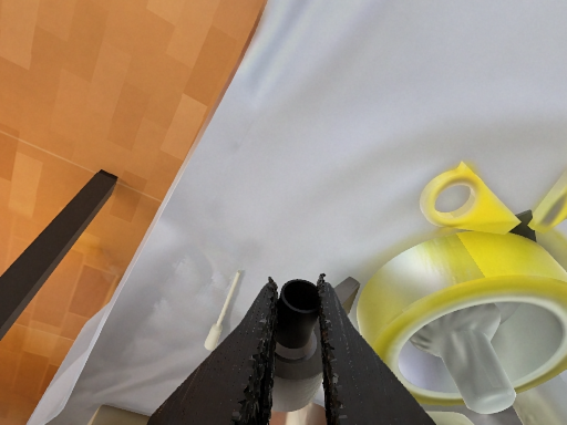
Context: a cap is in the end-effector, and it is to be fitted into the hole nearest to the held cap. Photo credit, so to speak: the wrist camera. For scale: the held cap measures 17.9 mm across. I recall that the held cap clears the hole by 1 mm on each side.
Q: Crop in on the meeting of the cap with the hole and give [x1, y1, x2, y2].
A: [220, 270, 340, 390]
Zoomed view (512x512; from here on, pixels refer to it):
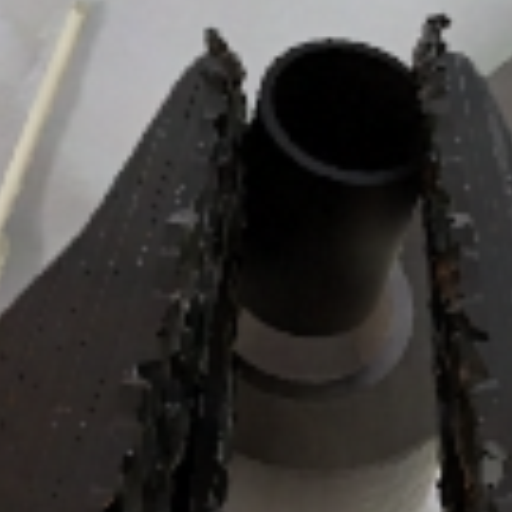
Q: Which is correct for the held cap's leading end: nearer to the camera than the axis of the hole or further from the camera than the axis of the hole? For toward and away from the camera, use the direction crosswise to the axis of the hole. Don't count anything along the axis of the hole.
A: further
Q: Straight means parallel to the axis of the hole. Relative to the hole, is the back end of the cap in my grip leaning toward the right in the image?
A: Yes
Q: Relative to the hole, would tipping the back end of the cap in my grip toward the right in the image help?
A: No
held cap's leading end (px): (301, 267)
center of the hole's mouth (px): (300, 294)
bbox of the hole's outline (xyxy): [207, 216, 394, 381]
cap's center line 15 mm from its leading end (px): (329, 175)
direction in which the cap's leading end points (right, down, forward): [-0.18, 0.81, 0.56]
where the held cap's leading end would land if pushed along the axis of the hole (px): (298, 278)
